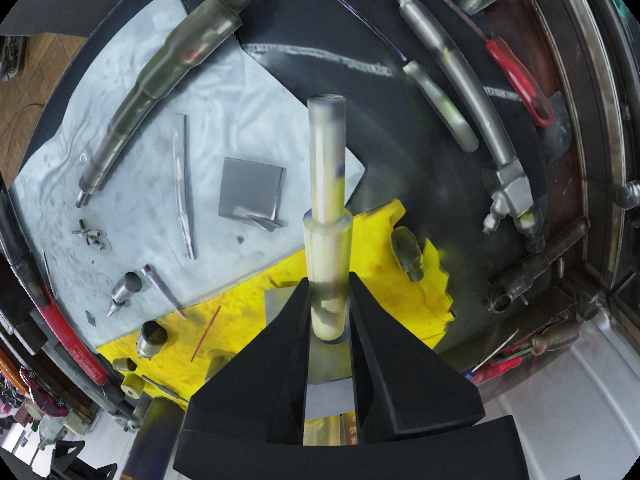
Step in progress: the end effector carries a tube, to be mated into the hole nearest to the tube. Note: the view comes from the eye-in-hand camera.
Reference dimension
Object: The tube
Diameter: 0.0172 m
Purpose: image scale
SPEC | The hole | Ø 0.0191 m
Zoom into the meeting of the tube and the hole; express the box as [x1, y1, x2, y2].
[250, 190, 440, 380]
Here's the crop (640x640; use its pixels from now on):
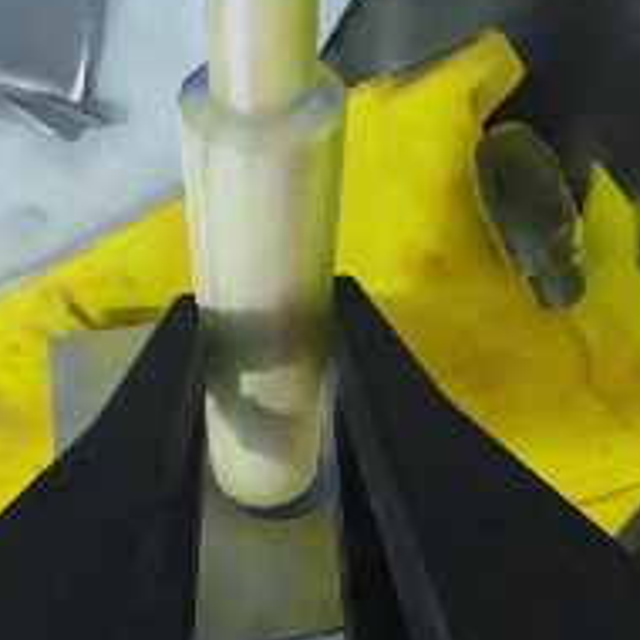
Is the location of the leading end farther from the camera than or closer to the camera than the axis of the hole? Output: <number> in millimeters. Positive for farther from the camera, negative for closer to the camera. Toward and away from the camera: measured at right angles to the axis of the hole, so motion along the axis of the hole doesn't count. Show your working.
Leading end at (264, 462), hole at (277, 479)
Gap along the axis ≈ 4.0 mm
Pushed straight in, it lands at (264, 478)
Its miss has a component of 0.3 px farther from the camera
Scale that way ≈ 4.17 px/mm
Offset = 0.3 / 4.17 = 0.1 mm
Final answer: 0.1
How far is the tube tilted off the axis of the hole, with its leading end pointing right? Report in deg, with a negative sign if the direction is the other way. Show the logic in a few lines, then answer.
Leading end at (264, 462)
50 mm back along its center line: (264, 268)
If it were straight, that would be at (258, 194)
The difference has a component of 5.0 px right
At about 7.79 px/mm, that's 5.0 / 7.79 = 0.6 mm
Its rear end leans asin(0.6 / 50) = 1° that way, so its leading end points left
Final answer: -1
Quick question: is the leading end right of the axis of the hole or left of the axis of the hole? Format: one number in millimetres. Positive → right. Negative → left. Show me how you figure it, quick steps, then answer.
Leading end at (264, 462), hole at (277, 479)
Gap along the axis ≈ 4.0 mm
Pushed straight in, it lands at (264, 478)
Its miss has a component of 12.8 px left
Scale that way ≈ 5.95 px/mm
Offset = 12.8 / 5.95 = 2.2 mm
Final answer: -2.2
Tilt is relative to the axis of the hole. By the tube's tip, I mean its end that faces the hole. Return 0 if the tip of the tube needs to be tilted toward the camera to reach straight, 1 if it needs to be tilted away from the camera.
0
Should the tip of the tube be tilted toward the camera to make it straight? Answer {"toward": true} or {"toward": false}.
{"toward": true}
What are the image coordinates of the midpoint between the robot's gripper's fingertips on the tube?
(264, 319)
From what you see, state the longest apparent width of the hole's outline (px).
113
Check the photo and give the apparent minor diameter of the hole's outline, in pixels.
79
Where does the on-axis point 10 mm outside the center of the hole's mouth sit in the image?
(277, 436)
